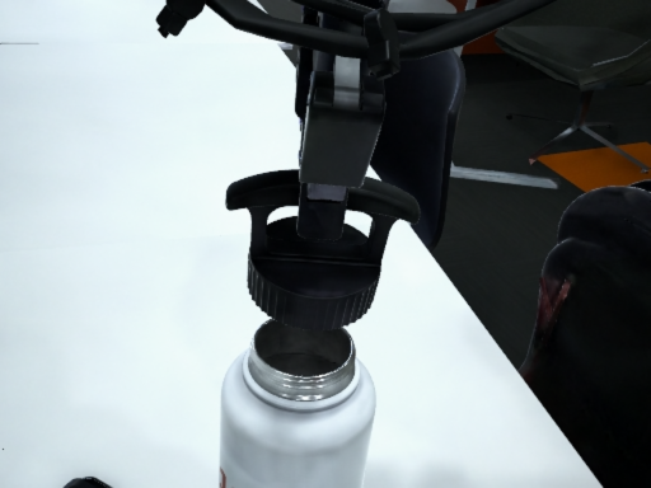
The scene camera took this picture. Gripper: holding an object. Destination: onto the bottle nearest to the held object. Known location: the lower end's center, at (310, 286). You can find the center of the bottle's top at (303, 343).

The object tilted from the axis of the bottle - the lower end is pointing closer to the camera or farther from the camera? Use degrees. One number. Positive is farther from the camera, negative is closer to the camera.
+6

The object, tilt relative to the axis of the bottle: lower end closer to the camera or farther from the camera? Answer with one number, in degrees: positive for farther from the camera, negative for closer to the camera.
+6

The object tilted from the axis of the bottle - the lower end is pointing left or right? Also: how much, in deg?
left, 3 degrees

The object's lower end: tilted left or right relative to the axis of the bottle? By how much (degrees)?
left, 3 degrees
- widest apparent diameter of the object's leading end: 128 px
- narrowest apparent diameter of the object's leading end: 83 px
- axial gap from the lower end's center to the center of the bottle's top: 38.2 mm
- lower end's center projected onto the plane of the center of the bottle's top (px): (305, 342)
